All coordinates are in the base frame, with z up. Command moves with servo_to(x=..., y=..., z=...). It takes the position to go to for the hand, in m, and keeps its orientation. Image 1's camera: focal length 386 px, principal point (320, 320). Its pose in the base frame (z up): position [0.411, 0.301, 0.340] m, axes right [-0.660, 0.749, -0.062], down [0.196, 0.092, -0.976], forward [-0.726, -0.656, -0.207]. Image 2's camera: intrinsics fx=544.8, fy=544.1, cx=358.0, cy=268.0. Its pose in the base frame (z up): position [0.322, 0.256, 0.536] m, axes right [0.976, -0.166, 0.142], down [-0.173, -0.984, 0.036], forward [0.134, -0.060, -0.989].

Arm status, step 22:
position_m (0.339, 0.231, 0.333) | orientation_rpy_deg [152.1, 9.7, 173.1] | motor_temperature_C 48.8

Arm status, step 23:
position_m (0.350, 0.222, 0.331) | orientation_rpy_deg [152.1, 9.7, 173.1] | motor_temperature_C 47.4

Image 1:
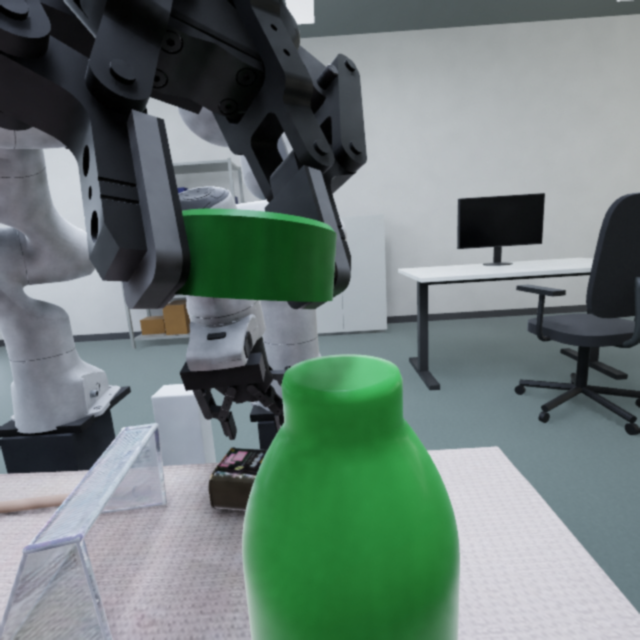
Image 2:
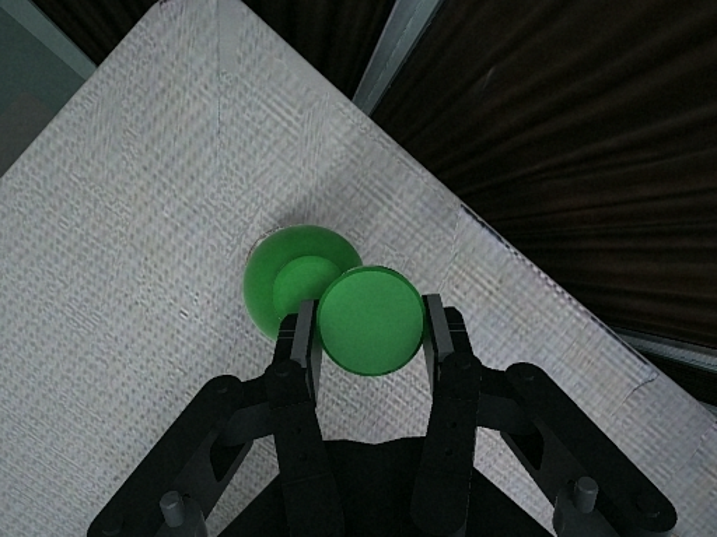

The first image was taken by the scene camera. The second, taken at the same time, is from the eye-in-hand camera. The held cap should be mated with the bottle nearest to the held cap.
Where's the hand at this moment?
(0.350, 0.222, 0.331)
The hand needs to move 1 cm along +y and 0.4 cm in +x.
servo_to(x=0.354, y=0.232, z=0.331)
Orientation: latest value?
[152.1, 9.7, 173.1]
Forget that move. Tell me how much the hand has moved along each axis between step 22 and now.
(0.011, -0.009, -0.002)
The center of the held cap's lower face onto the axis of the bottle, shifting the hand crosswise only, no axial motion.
servo_to(x=0.329, y=0.232, z=0.331)
